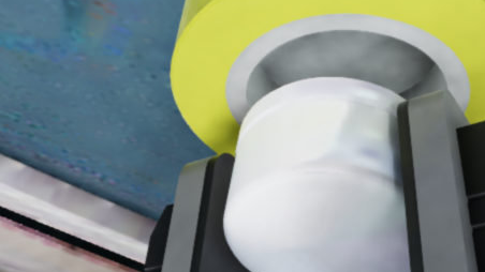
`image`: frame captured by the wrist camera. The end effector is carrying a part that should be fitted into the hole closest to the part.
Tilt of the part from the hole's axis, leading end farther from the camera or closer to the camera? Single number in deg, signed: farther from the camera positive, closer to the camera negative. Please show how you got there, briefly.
If it were straight, the part would be seen about 54° from end-on
It's seen about 48° from end-on
Its rear end leans 54 - 48 = 6° closer to the camera, so its leading end points farther from the camera
=> 6
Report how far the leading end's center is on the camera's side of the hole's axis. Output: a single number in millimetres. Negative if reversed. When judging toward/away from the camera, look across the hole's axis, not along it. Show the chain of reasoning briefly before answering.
Leading end at [334, 142], hole at [345, 98]
Gap along the axis ≈ 5.4 mm
Pushed straight in, it lands at [335, 115]
Its miss has a component of 17.1 px farther from the camera
Scale that way ≈ 3.88 px/mm
Offset = 17.1 / 3.88 = 4.4 mm
=> -4.4
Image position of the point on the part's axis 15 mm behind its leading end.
[330, 221]
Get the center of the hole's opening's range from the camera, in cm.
11.9 cm
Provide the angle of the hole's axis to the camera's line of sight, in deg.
51 degrees
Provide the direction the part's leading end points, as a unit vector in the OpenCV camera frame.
[0.10, -0.64, 0.76]
